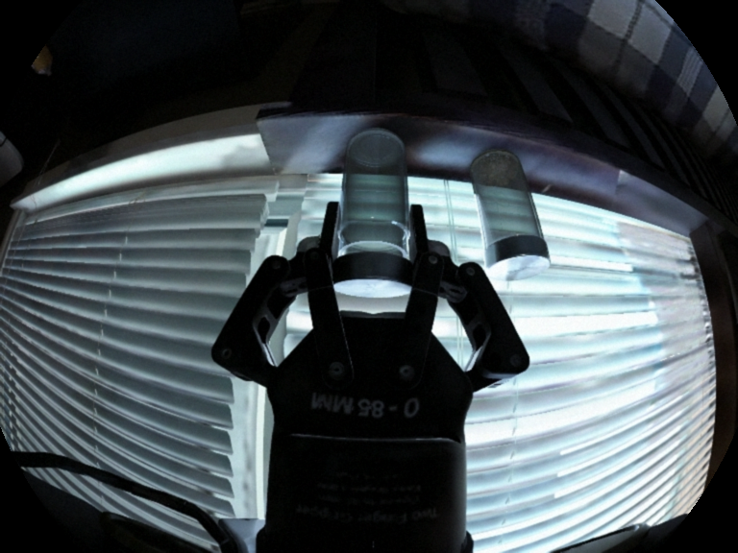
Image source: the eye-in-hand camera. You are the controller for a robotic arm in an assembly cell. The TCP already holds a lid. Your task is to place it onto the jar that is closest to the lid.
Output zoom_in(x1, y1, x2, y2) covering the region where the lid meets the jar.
zoom_in(310, 200, 440, 330)
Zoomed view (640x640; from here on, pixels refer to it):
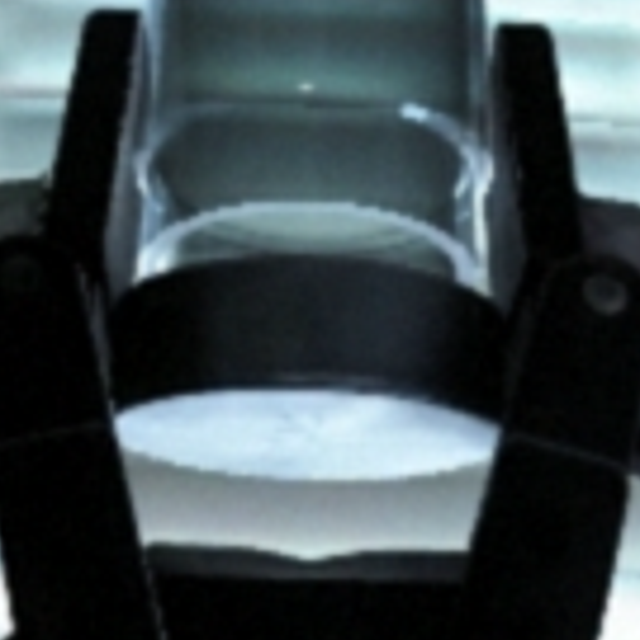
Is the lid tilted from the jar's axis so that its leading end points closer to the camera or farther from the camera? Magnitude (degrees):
closer, 5 deg
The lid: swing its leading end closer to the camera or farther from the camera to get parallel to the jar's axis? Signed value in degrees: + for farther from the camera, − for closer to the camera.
5
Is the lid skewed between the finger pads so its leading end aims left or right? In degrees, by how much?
0 deg
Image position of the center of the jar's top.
[307, 279]
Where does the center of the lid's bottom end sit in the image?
[309, 323]
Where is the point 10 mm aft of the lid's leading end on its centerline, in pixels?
[306, 409]
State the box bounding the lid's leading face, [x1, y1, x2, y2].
[111, 252, 507, 378]
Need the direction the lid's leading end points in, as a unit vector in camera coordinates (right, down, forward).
[0.04, -0.96, 0.27]
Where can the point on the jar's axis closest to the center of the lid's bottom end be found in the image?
[306, 320]
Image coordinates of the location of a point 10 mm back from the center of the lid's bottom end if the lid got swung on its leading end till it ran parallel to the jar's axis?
[306, 407]
